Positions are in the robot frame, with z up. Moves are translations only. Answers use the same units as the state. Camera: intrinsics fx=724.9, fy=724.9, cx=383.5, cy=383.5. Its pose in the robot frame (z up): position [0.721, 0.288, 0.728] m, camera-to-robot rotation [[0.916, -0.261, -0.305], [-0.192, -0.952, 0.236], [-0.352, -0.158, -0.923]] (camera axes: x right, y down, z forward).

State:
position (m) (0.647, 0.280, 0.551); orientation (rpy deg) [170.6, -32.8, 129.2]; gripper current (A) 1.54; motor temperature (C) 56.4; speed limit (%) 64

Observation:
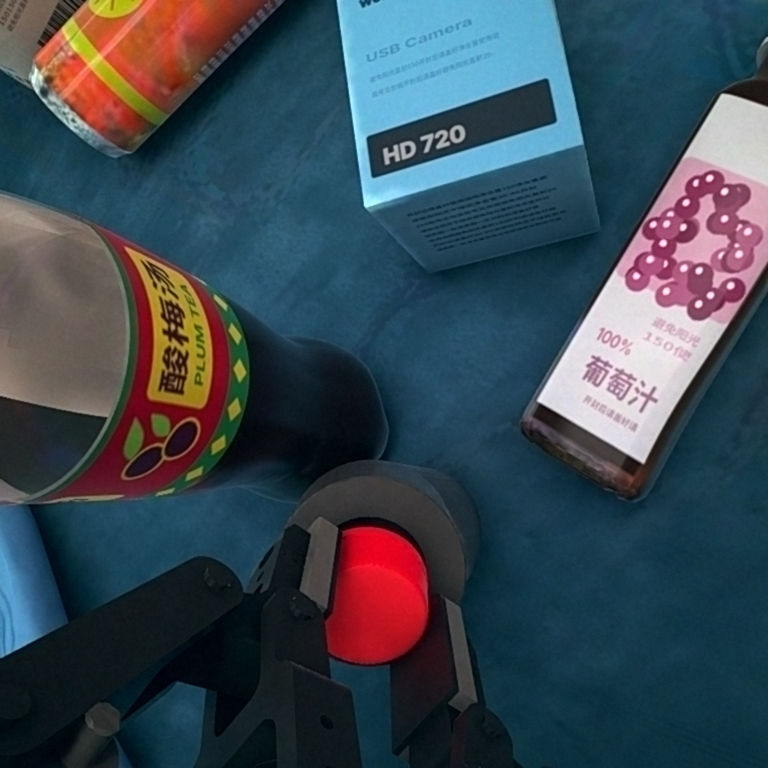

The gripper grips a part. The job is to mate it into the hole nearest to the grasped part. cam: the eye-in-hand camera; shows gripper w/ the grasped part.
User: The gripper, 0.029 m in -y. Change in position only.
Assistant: (0.000, -0.029, 0.000)
